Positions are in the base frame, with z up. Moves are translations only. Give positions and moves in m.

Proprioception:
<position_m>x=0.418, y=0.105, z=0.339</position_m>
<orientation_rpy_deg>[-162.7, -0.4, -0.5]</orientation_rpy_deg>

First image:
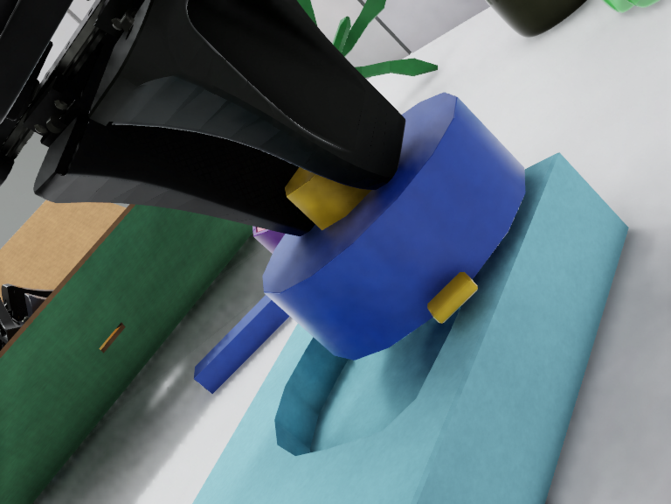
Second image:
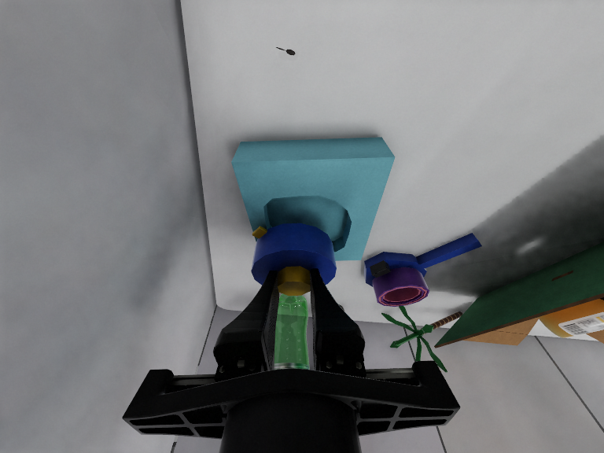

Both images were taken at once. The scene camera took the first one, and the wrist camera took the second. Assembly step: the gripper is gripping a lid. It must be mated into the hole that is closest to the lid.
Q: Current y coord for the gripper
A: 0.105 m
